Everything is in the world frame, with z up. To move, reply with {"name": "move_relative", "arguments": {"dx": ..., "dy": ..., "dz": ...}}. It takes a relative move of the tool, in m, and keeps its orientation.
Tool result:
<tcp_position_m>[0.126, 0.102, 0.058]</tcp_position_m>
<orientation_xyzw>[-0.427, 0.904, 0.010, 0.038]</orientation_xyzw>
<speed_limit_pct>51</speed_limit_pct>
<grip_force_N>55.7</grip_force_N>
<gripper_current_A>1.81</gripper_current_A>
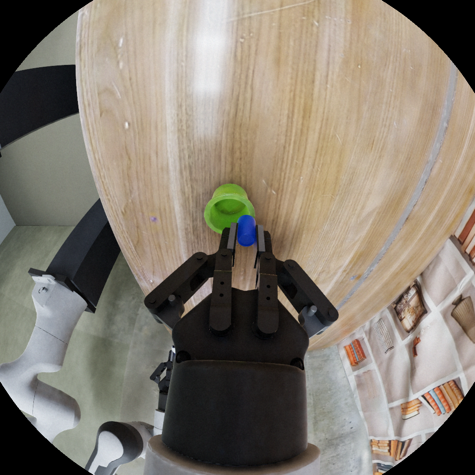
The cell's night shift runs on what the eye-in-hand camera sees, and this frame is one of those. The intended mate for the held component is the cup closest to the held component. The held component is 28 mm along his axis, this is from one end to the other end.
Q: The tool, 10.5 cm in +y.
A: {"name": "move_relative", "arguments": {"dx": 0.000, "dy": 0.105, "dz": 0.000}}
